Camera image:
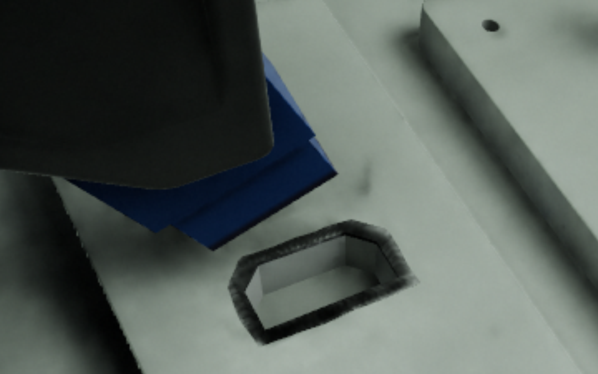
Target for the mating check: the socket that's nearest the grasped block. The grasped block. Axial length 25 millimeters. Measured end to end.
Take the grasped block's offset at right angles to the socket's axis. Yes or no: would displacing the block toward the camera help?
Yes

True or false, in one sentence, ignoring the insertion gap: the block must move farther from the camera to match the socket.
False, it must not move farther from the camera.

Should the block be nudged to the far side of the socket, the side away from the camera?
No

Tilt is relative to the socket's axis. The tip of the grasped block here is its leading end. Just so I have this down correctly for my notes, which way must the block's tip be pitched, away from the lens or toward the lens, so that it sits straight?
Toward

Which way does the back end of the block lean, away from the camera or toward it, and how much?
Toward the camera, 10 degrees.

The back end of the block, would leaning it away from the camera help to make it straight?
Yes

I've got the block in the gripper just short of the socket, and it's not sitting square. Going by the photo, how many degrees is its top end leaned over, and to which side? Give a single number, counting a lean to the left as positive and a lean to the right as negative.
23°

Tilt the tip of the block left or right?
Left

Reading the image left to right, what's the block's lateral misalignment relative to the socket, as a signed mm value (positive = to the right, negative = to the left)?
-6.2 mm

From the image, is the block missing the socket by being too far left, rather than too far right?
Yes
